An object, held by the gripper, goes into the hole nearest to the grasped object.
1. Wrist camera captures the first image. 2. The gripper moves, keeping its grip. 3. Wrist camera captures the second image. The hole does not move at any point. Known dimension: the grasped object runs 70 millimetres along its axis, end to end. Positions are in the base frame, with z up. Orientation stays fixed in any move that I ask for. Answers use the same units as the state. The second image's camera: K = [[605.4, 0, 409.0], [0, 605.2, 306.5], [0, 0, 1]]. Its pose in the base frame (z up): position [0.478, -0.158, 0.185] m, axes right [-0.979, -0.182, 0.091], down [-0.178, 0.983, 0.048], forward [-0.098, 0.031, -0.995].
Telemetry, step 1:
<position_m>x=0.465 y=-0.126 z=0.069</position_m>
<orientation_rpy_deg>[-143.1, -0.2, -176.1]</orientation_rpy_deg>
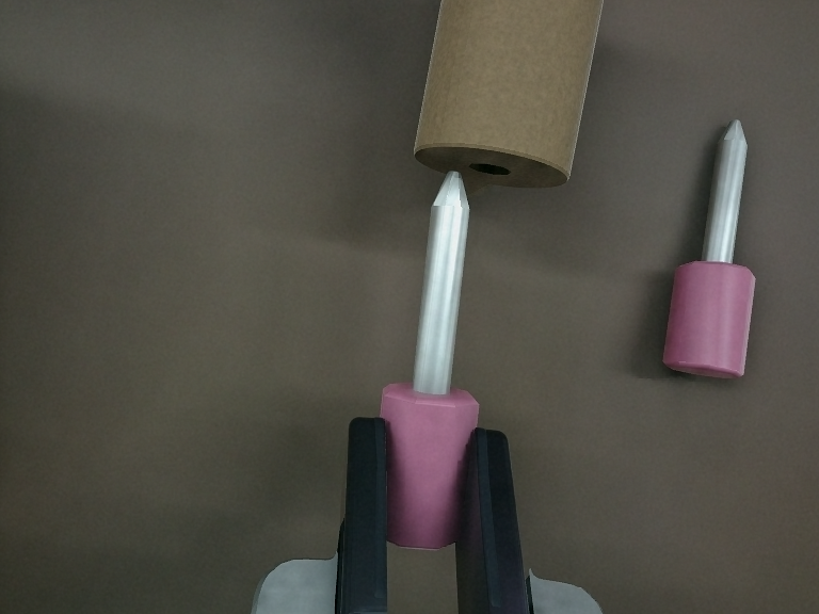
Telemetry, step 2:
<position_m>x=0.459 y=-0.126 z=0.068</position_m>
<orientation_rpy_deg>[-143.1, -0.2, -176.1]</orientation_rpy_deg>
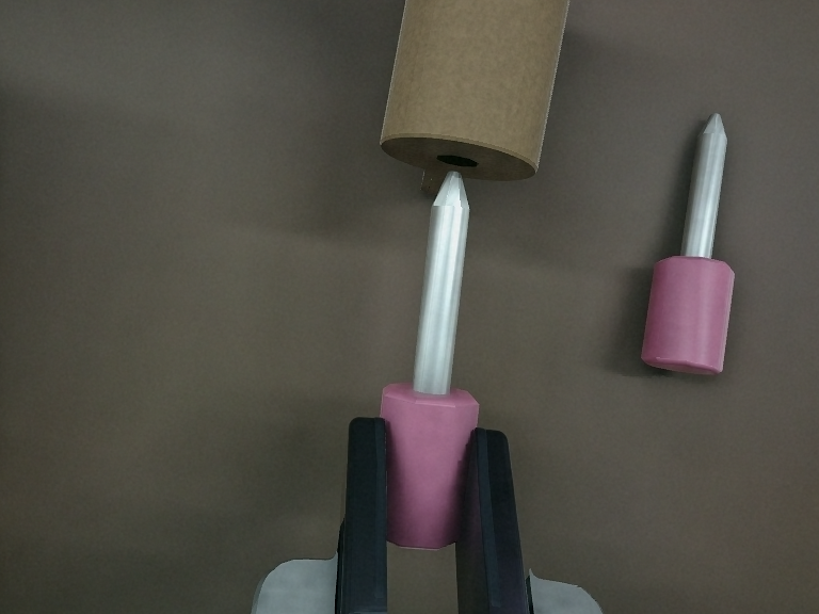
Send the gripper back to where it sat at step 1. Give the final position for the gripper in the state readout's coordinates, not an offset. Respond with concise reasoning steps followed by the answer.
Now at x=0.459 y=-0.126 z=0.068
Move by x=0.006 y=0.000 z=0.001
x: 0.459 + 0.006 = 0.465
y: -0.126 + 0.000 = -0.126
z: 0.068 + 0.001 = 0.069
=> x=0.465 y=-0.126 z=0.069
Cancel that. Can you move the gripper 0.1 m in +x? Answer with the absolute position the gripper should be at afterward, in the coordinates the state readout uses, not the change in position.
x=0.559 y=-0.126 z=0.068
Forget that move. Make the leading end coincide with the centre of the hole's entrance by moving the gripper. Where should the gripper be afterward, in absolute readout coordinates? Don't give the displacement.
x=0.459 y=-0.128 z=0.067
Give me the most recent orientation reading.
[-143.1, -0.2, -176.1]
